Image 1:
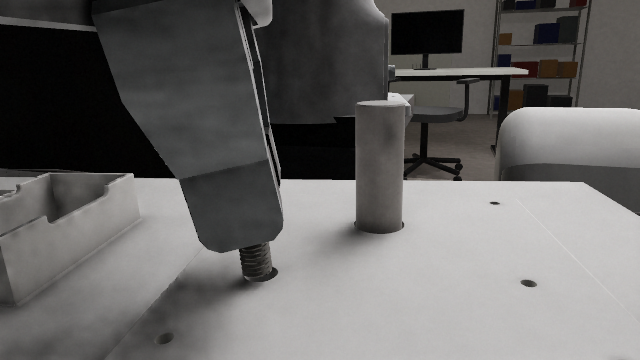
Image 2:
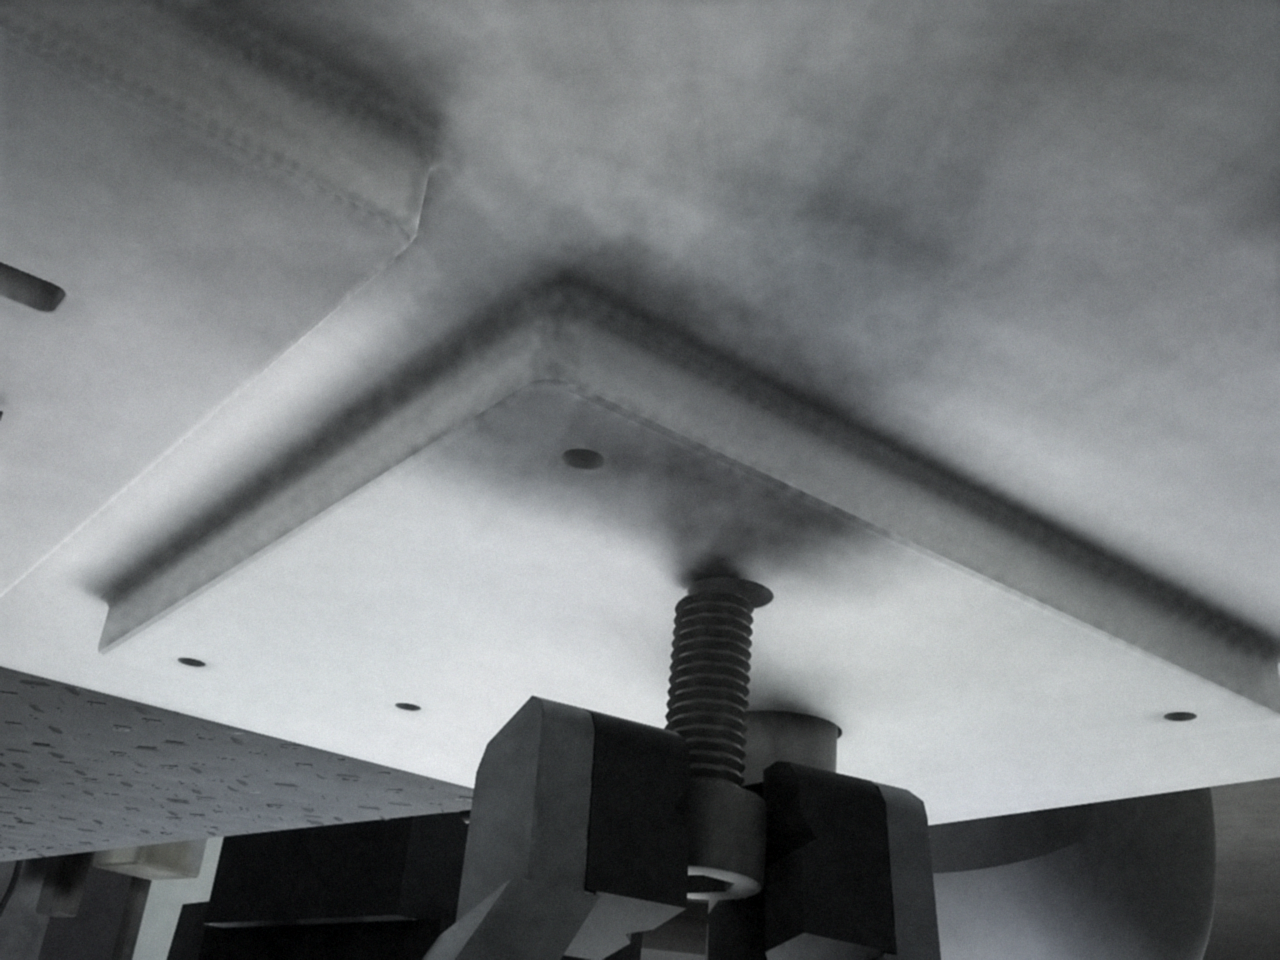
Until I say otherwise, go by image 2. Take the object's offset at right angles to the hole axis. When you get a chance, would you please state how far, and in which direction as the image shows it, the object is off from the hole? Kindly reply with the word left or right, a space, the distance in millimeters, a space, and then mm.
left 1.5 mm
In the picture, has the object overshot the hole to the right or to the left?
It has overshot to the left.
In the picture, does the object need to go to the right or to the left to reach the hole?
It needs to go to the right.
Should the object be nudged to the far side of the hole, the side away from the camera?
Yes
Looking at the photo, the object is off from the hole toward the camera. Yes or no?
Yes
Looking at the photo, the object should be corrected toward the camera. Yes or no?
No
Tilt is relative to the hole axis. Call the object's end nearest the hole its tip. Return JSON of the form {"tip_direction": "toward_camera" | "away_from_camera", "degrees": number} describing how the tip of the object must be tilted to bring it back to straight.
{"tip_direction": "toward_camera", "degrees": 4}
